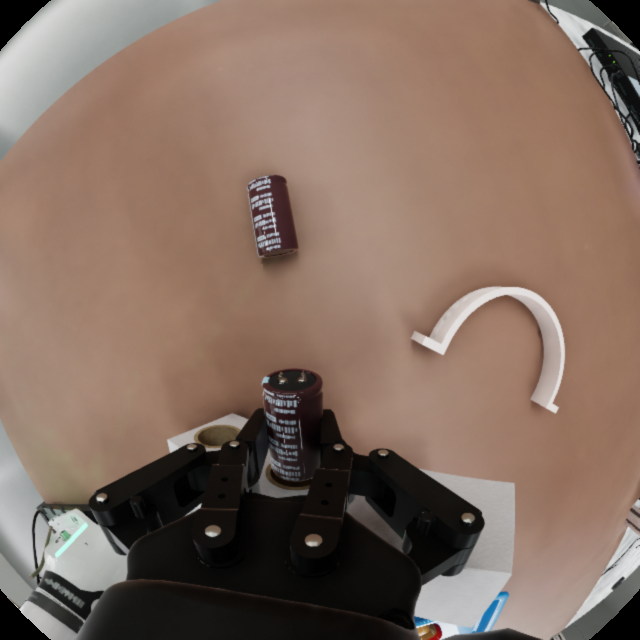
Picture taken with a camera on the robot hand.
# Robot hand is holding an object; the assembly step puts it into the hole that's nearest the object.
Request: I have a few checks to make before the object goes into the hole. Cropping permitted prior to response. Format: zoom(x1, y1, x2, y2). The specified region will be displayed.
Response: zoom(230, 330, 420, 520)
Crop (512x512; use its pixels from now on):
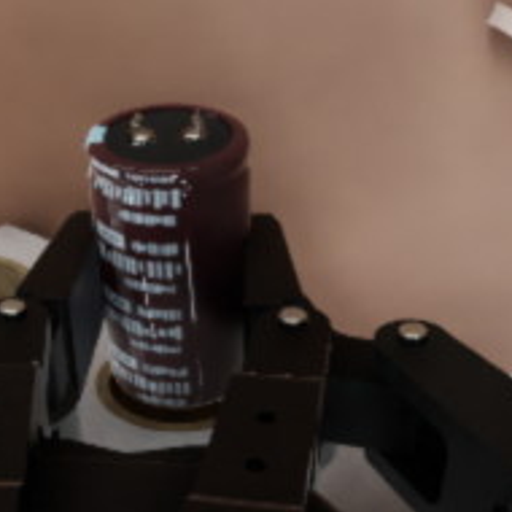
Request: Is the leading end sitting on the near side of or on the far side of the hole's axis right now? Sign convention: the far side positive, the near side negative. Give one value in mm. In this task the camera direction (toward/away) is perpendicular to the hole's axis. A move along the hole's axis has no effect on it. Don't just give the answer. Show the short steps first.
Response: Leading end at (180, 362), hole at (180, 379)
Gap along the axis ≈ 5.2 mm
Pushed straight in, it lands at (181, 380)
Its miss has a component of 0.3 px to the near side
Scale that way ≈ 2.39 px/mm
Offset = 0.3 / 2.39 = 0.1 mm
Final answer: -0.1
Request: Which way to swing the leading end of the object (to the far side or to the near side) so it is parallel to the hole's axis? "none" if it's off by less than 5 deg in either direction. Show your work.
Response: If it were straight, the object would be seen about 55° from end-on
It's seen about 48° from end-on
Its rear end leans 55 - 48 = 7° to the near side, so its leading end points to the far side
Final answer: Near side
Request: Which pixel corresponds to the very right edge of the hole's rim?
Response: (252, 376)
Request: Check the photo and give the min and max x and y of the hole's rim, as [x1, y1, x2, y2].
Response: [108, 342, 252, 423]
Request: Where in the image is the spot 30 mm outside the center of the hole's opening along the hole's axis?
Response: (175, 271)
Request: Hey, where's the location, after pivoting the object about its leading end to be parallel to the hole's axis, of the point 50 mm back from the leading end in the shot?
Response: (172, 166)
